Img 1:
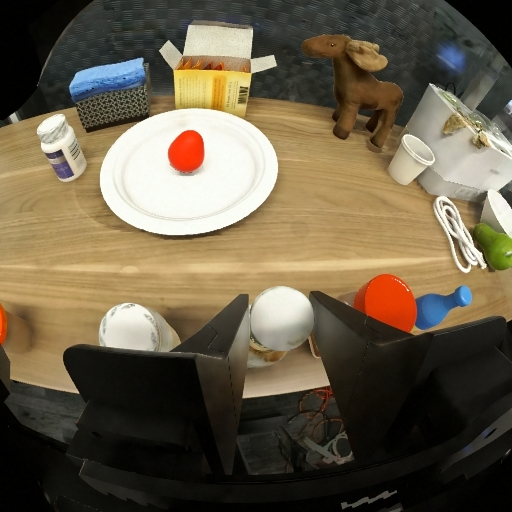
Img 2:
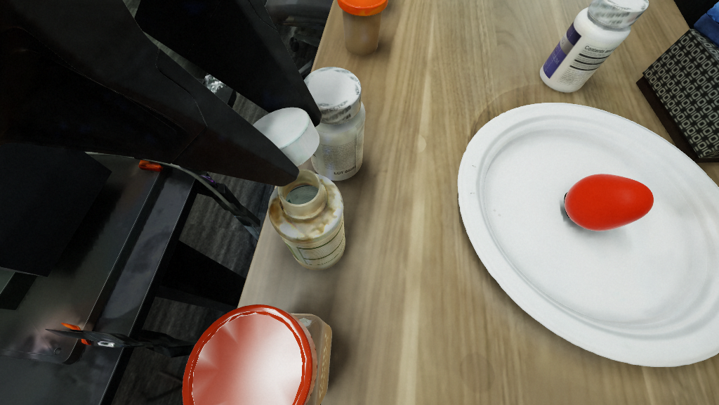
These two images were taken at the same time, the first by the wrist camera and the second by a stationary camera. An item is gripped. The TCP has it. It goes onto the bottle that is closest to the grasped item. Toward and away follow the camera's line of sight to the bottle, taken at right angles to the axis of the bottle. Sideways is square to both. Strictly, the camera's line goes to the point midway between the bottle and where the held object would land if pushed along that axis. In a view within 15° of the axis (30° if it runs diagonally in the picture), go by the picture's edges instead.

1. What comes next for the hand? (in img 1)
Tilt the item's rear end 9° to the right and 19° toward the top of the picture, pivoting on its leading end. Then guide it straight on.
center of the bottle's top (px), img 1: (266, 328)
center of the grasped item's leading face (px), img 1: (280, 317)
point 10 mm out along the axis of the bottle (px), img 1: (270, 325)
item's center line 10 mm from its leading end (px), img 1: (282, 319)
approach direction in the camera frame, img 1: [-0.16, 0.43, 0.89]
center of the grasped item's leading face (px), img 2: (288, 149)
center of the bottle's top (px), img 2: (299, 186)
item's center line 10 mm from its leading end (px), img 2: (276, 129)
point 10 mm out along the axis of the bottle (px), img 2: (296, 176)
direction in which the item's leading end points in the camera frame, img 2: [0.25, 0.61, 0.75]
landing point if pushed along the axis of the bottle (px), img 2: (300, 186)
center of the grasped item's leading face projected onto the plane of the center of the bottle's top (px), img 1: (266, 328)
